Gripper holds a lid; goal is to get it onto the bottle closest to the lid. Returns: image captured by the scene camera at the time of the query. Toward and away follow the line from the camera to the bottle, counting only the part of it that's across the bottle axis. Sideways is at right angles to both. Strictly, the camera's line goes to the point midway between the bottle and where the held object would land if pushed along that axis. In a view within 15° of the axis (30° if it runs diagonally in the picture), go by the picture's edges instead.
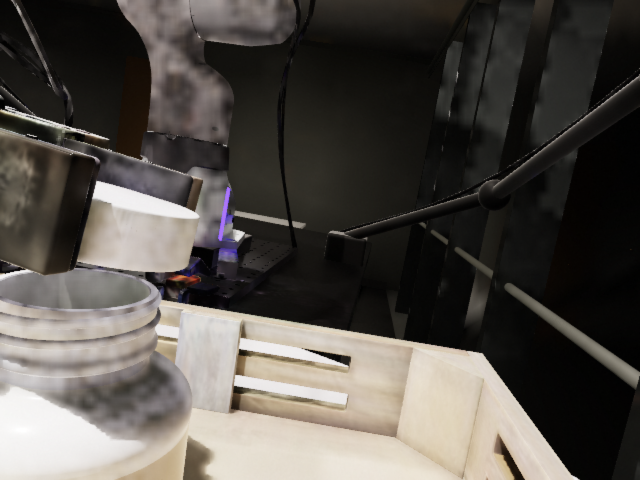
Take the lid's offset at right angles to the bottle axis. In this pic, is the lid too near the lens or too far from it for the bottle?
Too near

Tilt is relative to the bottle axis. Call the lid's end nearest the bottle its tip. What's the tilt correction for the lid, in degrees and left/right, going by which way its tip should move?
8° right

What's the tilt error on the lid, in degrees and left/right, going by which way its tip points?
8° left

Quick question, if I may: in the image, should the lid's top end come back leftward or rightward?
It should come back 8° leftward.

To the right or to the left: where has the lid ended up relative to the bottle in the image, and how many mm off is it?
To the right, 3 mm

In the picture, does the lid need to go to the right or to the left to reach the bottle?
It needs to go to the left.

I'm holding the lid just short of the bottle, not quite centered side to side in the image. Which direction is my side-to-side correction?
Leftward.
